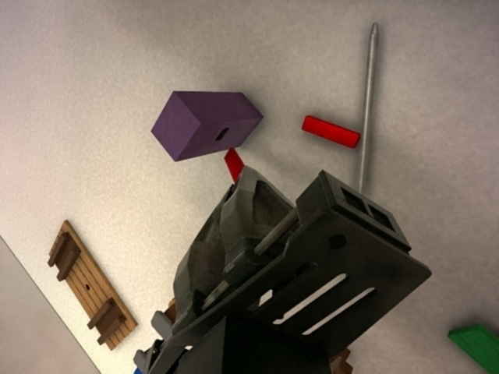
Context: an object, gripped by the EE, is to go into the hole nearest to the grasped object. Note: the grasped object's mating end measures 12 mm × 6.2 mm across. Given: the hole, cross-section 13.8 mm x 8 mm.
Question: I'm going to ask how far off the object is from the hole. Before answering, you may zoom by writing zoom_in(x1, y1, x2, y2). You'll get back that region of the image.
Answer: zoom_in(170, 100, 270, 200)
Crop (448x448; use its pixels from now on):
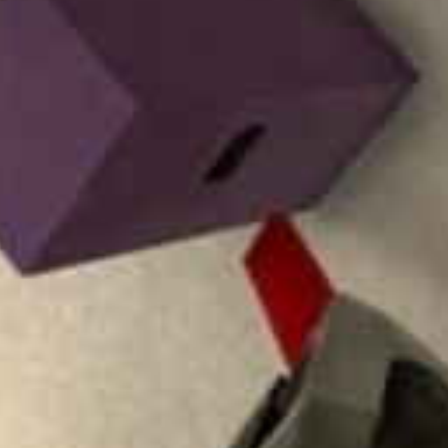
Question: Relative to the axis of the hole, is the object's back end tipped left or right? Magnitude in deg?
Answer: left, 9°
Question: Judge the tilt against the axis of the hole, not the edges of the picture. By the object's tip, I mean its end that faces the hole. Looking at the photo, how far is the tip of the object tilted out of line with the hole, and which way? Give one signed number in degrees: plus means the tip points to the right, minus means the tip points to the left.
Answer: 9°
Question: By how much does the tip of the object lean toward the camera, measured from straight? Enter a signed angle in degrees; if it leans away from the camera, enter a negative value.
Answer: -25°
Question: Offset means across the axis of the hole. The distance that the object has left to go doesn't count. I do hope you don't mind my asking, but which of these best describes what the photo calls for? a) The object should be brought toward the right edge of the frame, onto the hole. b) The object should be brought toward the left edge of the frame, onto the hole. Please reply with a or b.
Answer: a
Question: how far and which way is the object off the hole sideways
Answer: 5.2 mm left
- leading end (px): (263,235)
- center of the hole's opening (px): (234,154)
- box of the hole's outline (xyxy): [203, 123, 265, 183]
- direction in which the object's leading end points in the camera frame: [-0.39, -0.72, 0.57]
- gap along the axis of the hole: 12.2 mm
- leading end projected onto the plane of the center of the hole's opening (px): (218,183)
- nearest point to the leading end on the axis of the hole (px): (280,207)
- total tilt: 26°
